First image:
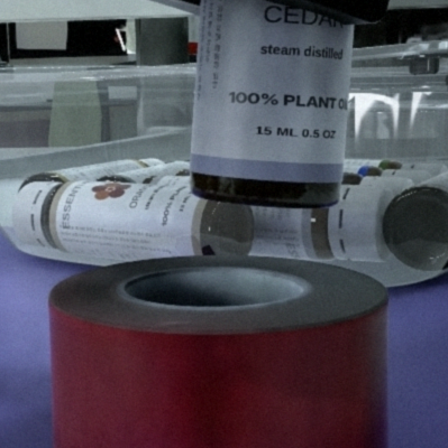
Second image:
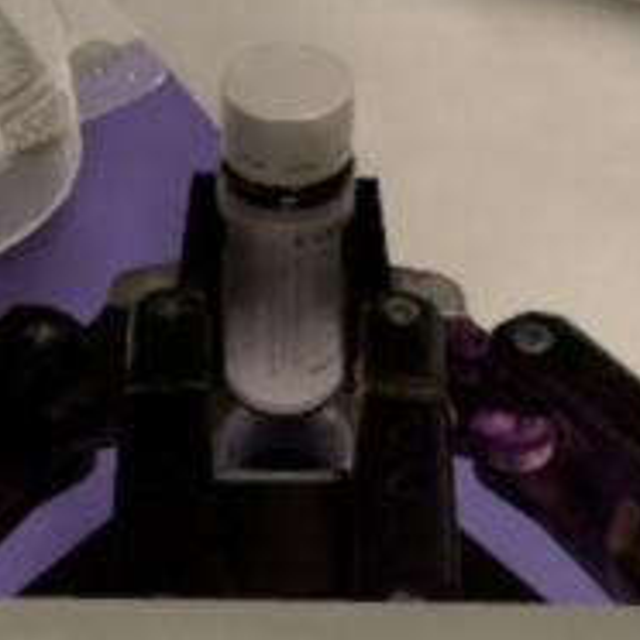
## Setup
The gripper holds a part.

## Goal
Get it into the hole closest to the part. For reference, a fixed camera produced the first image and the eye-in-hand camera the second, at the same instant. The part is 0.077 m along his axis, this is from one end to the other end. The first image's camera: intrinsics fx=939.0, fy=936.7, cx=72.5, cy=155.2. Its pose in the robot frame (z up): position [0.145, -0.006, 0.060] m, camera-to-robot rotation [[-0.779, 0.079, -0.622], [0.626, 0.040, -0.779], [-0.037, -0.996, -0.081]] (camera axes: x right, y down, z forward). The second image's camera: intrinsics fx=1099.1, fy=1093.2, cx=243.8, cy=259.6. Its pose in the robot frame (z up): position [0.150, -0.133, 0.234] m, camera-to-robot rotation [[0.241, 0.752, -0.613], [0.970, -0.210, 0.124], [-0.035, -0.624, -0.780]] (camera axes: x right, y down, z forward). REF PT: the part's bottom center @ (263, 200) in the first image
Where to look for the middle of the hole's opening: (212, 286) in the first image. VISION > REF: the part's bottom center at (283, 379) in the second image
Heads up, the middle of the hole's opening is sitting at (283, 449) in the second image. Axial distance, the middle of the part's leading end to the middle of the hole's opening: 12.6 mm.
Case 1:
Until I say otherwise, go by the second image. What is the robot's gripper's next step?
Swing the part's back end 6 deg toward the viewer, pivoting on its bottom. Shift the part 9.5 mm toward the viewer. Then guide it straight in.
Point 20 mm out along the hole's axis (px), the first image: (209, 158)
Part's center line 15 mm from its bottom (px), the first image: (269, 105)
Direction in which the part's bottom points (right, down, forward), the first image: [-0.06, 1.00, 0.05]
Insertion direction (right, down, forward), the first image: [0.04, 1.00, 0.08]
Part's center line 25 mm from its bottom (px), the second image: (284, 298)
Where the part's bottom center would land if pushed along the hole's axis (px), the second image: (284, 410)
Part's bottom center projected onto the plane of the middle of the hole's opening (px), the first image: (264, 279)
